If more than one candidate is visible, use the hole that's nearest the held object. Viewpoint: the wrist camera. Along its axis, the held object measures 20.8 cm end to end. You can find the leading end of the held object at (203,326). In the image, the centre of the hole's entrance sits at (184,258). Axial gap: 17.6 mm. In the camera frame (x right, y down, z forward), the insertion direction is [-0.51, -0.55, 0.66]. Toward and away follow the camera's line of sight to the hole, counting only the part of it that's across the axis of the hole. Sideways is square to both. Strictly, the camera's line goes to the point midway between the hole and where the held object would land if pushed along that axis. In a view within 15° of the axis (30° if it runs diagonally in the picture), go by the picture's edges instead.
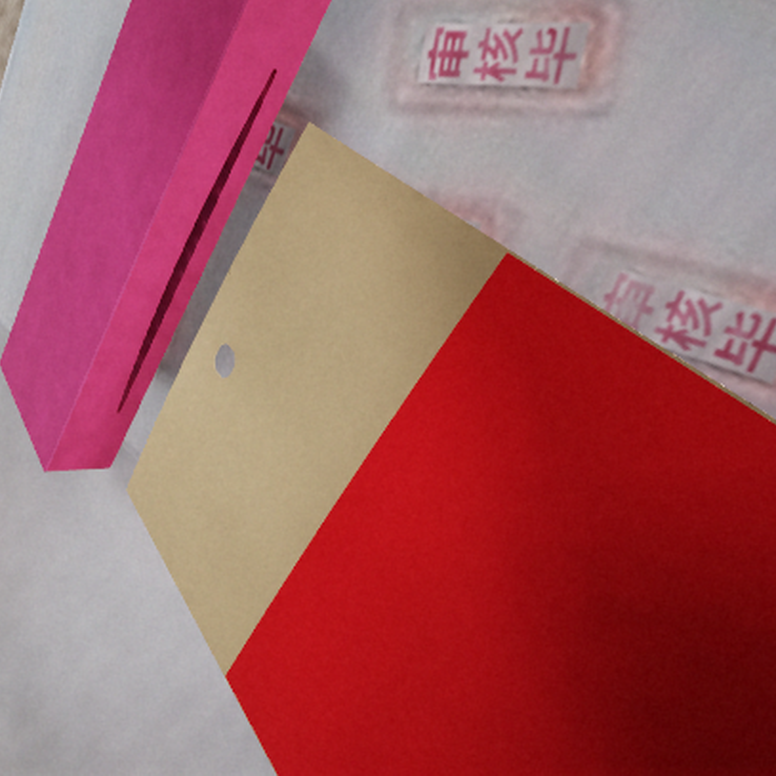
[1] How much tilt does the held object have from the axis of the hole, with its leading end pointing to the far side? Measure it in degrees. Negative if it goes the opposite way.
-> -1

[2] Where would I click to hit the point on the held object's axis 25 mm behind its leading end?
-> (291,434)

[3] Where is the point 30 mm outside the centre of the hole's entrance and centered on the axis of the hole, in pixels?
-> (273,357)

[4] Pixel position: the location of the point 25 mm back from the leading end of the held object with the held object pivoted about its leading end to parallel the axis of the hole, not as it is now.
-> (290,432)

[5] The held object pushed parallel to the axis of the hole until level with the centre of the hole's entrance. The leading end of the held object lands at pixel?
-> (157,271)
